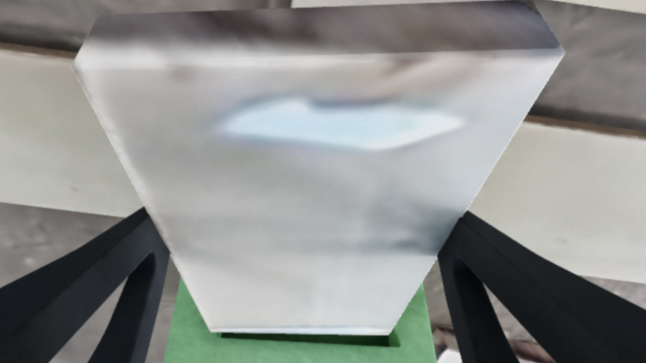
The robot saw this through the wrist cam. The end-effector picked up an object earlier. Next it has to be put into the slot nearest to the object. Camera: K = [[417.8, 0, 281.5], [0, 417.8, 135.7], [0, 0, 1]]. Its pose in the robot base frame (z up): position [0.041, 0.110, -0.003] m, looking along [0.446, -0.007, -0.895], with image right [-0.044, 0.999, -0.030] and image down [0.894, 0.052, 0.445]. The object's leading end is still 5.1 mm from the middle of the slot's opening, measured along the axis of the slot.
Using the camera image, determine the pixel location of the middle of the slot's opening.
x=308, y=320
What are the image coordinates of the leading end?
x=297, y=317
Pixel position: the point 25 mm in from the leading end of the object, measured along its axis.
x=297, y=297
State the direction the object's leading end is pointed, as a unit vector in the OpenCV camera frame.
[0.03, 0.64, 0.77]
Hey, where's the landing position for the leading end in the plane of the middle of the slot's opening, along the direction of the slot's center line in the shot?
x=297, y=320
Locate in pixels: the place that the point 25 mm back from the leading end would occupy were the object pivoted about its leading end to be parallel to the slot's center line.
x=301, y=297
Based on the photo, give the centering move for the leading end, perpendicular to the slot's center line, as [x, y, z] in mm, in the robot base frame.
[-0.1, 5.1, -0.1]
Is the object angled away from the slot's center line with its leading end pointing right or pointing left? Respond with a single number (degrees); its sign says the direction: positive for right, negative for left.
+3
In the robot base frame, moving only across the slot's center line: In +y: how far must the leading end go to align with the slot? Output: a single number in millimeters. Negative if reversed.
+5
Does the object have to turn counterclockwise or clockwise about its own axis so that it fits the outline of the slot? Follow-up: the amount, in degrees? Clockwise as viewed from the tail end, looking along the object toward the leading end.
1° clockwise
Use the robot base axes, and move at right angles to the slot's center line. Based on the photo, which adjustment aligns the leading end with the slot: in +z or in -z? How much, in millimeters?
0 mm
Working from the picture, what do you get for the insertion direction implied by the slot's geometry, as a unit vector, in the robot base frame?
[0.92, 0.00, -0.39]
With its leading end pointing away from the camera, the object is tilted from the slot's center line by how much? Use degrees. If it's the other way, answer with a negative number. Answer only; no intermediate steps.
+2
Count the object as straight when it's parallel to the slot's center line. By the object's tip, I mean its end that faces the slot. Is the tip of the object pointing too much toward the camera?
No
